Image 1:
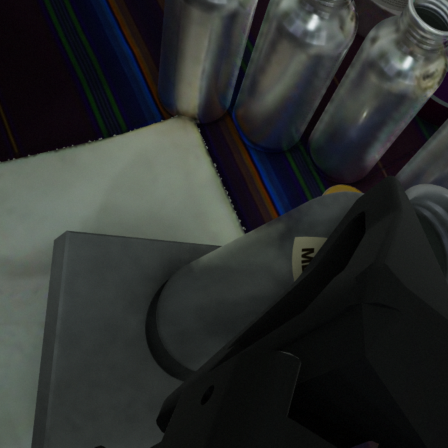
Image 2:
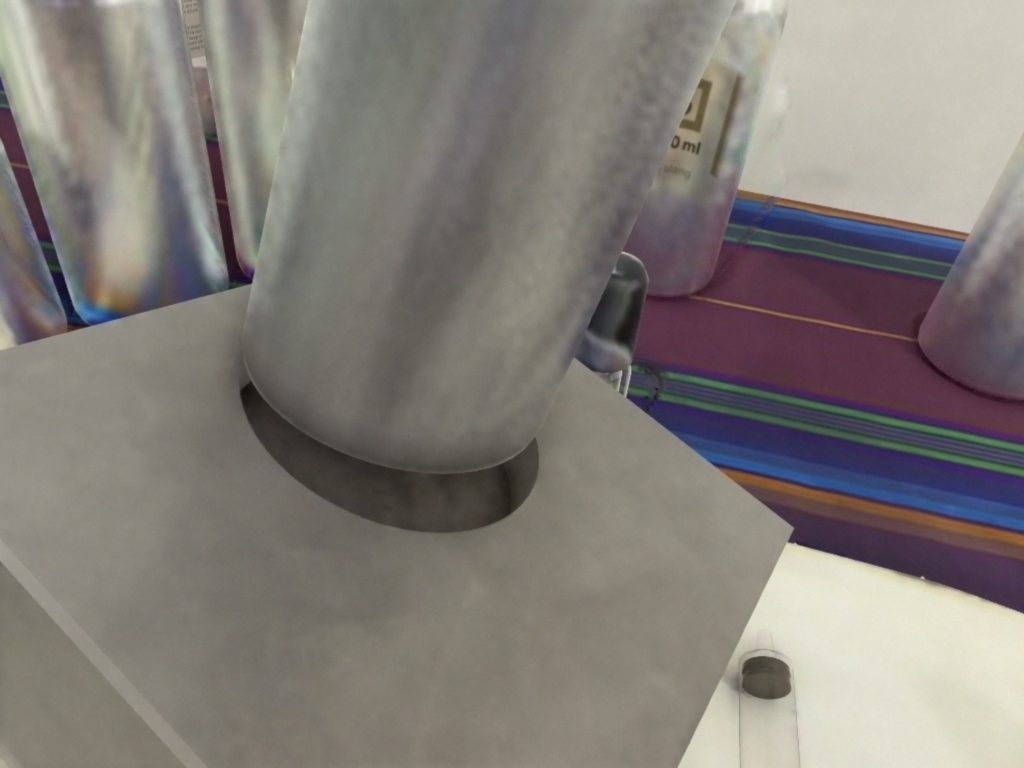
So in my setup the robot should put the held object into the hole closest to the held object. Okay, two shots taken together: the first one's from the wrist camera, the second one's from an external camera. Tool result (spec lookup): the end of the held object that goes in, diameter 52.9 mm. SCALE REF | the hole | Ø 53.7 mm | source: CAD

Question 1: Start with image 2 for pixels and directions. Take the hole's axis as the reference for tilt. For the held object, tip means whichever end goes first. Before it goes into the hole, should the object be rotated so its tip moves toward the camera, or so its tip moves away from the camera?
It should be rotated so its tip moves away from the camera.
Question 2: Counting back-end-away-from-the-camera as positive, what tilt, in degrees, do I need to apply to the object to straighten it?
-3 degrees
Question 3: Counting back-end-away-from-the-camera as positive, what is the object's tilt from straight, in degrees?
3 degrees
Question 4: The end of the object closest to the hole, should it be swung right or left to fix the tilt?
It should be swung left.
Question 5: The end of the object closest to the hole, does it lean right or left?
It leans right.
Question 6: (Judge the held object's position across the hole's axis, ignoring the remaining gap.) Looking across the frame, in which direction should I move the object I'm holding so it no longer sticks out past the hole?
To the right.
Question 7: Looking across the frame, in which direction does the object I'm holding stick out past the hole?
To the left.
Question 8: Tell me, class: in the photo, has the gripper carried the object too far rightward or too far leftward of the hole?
It has carried it too far leftward.
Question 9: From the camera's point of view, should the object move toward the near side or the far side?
Toward the near side.
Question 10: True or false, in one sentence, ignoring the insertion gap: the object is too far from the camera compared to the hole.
True, it is too far from the camera.
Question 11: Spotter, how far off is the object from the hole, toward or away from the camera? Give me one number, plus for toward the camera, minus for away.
-4 mm
